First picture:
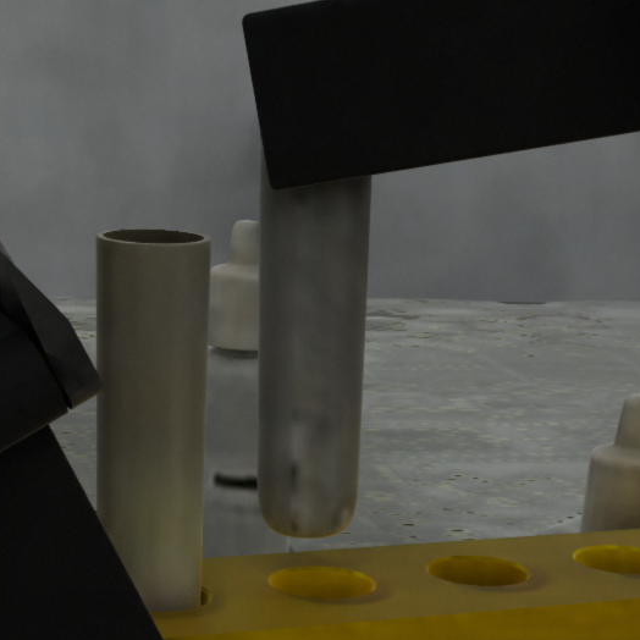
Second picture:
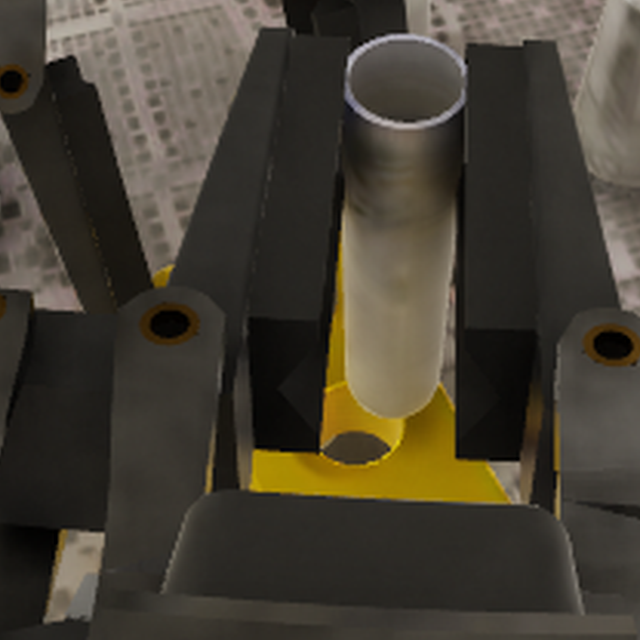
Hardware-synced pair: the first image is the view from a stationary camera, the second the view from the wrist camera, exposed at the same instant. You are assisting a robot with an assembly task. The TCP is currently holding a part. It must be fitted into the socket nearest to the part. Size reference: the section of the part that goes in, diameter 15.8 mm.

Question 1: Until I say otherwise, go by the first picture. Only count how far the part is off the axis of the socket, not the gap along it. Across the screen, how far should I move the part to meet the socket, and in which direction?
2.8 mm to the right
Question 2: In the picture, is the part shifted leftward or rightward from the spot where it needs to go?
It's shifted leftward.
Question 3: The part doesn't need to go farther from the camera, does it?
No, it doesn't.
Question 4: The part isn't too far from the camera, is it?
Yes, it is.
